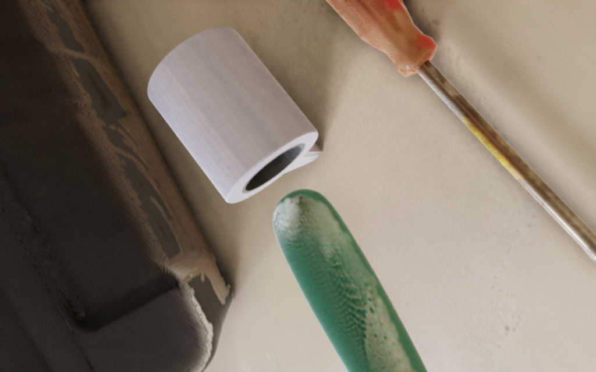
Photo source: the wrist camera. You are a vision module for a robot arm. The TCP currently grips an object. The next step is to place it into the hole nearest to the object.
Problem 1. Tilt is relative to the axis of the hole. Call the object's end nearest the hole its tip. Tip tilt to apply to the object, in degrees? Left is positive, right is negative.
+8°

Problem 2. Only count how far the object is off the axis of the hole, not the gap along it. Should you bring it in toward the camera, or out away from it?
Out away from it

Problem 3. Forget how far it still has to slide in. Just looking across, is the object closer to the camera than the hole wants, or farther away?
closer

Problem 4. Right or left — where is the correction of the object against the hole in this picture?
Right

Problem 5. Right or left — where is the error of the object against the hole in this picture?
Left

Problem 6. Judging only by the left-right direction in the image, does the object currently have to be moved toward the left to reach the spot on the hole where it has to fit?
No

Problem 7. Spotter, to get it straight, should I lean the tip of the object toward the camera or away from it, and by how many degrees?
Toward the camera, 8°
